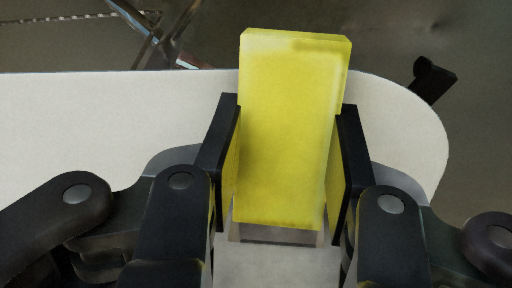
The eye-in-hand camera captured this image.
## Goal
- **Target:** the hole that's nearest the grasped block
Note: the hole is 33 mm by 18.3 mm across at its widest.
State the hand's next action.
Tilt the grasped block's back end 5° to the left and 23° toward the viewer, pivoting on its leading end. Then guide it straight in.
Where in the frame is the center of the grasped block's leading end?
[277, 214]
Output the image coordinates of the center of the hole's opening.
[276, 221]
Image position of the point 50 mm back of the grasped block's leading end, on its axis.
[291, 71]
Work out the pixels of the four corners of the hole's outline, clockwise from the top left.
[234, 197], [323, 202], [324, 248], [227, 241]
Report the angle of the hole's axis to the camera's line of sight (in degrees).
31°
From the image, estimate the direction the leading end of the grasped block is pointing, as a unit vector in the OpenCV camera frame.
[-0.06, 0.91, 0.42]
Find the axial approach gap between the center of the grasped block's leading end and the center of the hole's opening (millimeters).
4.5 mm
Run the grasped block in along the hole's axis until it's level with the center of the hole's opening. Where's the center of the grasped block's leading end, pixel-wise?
[277, 220]
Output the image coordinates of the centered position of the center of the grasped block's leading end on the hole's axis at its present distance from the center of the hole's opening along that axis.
[276, 214]
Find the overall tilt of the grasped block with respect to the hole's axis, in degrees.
23°
